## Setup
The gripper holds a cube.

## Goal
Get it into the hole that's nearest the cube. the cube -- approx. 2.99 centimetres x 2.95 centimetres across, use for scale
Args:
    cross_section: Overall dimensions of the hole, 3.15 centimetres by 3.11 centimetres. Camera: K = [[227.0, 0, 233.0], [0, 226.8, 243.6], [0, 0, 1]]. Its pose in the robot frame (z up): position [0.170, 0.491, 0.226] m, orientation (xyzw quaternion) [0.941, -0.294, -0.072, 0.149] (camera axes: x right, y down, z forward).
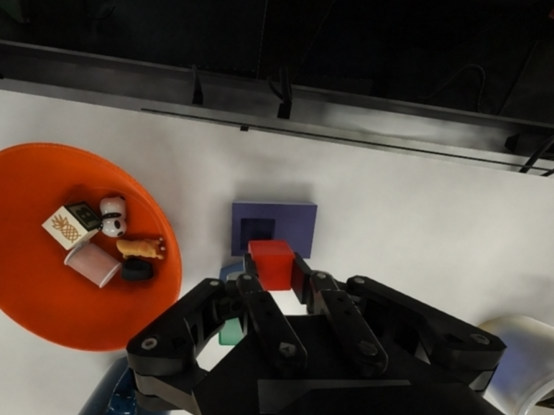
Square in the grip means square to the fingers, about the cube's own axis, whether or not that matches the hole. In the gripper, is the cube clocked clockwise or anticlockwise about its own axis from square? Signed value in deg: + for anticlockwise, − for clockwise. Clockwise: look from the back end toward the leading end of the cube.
1

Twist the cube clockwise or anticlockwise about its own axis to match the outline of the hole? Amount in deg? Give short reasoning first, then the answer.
Across its leading end, its midline runs from [248, 256] to [284, 256]
Matched to the hole, that would run from [248, 256] to [283, 256]
So it's rolled about 1° anticlockwise
Final answer: 1° clockwise

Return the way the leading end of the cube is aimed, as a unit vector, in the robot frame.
[-0.03, 0.09, -1.00]

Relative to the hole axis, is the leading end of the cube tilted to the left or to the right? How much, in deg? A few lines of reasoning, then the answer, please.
Leading end at [266, 256]
30 mm back along its center line: [272, 274]
If it were straight, that would be at [269, 272]
The difference has a component of 2.6 px to the right
At about 1.44 px/mm, that's 2.6 / 1.44 = 1.8 mm
Its back end leans asin(1.8 / 30) = 3° that way, so its leading end points to the left
Final answer: 3° left

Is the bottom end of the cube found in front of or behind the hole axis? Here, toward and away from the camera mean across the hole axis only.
Behind

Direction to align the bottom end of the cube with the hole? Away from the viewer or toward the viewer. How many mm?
11.5 mm toward

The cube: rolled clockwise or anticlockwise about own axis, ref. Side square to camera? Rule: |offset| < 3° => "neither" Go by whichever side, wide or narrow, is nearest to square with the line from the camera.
Clockwise

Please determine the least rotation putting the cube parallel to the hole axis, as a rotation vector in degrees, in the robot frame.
[-5, -2, 0]

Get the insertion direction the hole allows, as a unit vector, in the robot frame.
[0.00, 0.00, -1.00]
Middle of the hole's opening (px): [257, 234]
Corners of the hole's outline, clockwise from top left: [240, 217], [275, 218], [272, 251], [239, 249]
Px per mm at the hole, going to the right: 1.1
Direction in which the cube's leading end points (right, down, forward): [-0.03, -0.38, 0.92]

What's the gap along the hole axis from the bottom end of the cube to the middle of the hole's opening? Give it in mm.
Can't tell exactly from this far: about 19 to 41 mm. A closer look would settle it.
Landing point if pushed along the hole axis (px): [263, 245]
